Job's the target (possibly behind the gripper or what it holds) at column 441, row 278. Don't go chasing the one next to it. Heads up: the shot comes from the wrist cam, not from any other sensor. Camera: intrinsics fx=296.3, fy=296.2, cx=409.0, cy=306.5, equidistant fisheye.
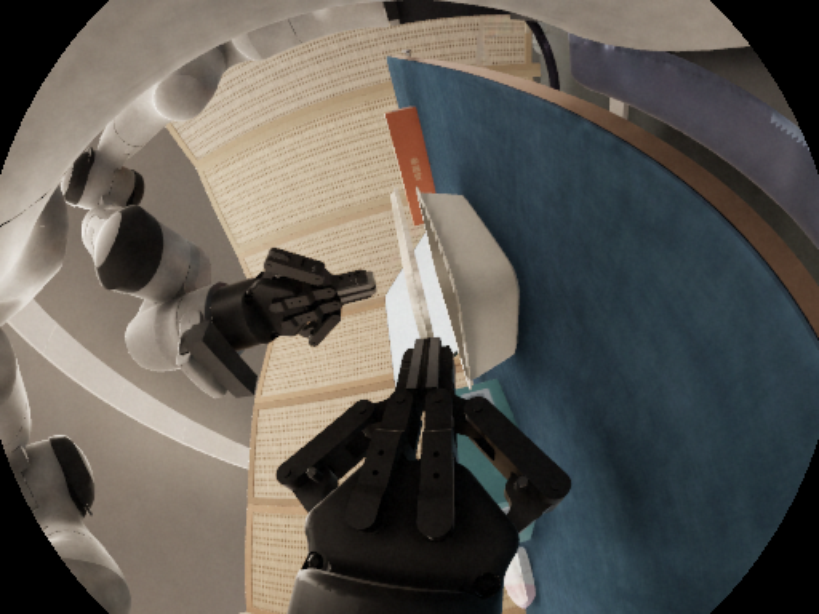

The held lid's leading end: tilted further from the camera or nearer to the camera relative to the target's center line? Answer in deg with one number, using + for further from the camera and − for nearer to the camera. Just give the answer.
1
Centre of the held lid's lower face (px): (420, 281)
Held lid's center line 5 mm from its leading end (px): (414, 282)
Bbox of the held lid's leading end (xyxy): [395, 178, 450, 413]
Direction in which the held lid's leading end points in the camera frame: [0.97, -0.23, -0.05]
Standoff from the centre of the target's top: 18.8 mm
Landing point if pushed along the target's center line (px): (441, 276)
